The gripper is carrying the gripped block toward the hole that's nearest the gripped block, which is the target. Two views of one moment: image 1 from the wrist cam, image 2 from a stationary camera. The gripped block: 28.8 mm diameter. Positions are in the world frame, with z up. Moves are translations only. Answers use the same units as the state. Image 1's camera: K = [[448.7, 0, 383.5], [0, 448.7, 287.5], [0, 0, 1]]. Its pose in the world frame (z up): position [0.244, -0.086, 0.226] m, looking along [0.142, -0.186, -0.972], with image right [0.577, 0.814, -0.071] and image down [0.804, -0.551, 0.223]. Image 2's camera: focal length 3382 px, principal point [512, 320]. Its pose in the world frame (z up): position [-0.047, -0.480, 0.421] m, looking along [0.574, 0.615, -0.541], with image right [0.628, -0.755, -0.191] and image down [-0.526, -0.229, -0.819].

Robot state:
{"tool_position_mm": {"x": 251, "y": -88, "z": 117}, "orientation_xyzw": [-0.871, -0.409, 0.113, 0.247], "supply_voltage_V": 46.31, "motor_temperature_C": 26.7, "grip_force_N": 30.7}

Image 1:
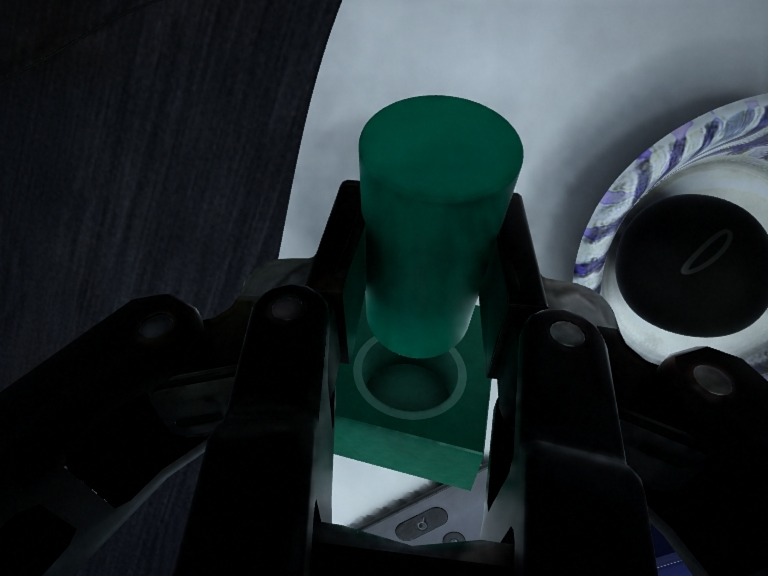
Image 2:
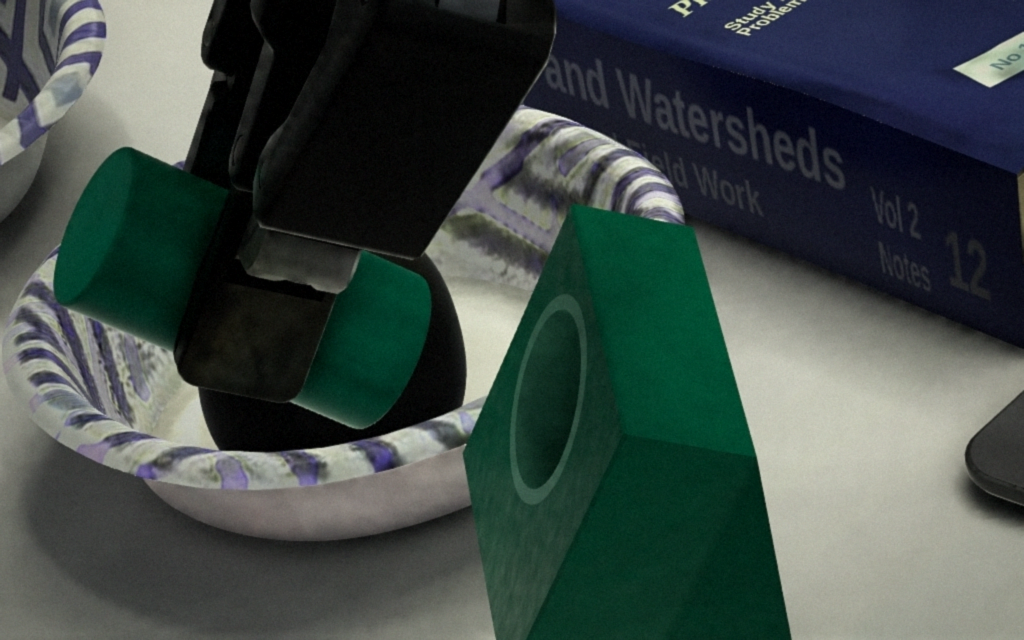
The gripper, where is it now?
{"x": 251, "y": -88, "z": 117}
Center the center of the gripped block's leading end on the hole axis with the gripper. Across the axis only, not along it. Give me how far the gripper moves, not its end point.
{"x": -1, "y": 1, "z": -3}
